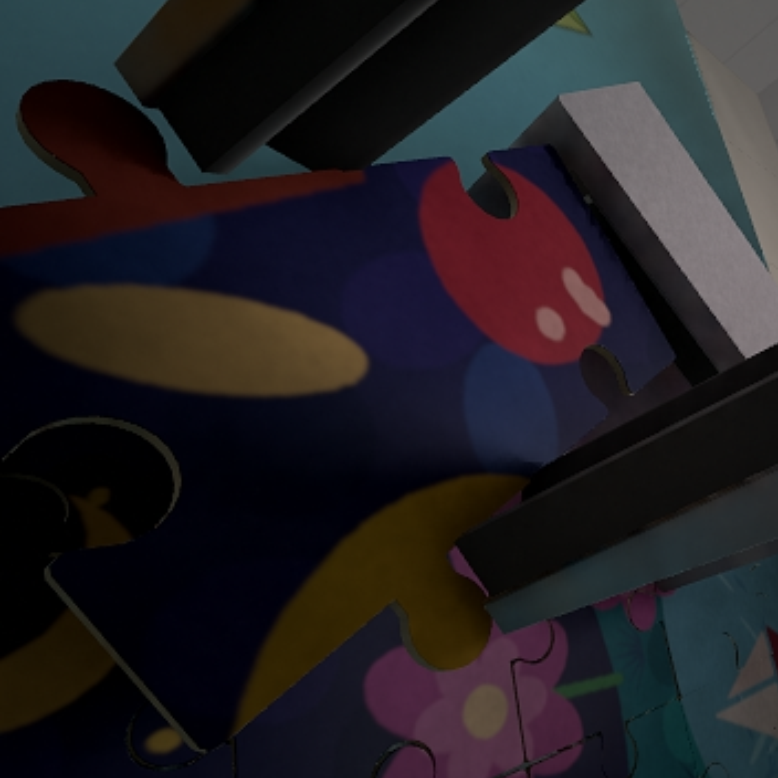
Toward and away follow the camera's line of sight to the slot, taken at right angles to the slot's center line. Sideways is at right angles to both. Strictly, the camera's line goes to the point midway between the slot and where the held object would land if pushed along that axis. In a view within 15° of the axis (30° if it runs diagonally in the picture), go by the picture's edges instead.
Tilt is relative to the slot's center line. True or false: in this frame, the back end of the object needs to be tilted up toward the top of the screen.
False

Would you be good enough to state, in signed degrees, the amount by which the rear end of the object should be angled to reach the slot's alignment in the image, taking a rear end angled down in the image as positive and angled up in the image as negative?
+6°

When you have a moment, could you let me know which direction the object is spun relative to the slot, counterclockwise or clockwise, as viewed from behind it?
Clockwise

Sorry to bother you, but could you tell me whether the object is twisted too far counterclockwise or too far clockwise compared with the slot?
Clockwise

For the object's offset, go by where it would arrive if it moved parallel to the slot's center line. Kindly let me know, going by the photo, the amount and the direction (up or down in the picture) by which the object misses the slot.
Up, 13.5 mm

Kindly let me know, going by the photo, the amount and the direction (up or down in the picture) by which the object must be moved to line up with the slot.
Down, 13.5 mm

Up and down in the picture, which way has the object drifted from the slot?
Up
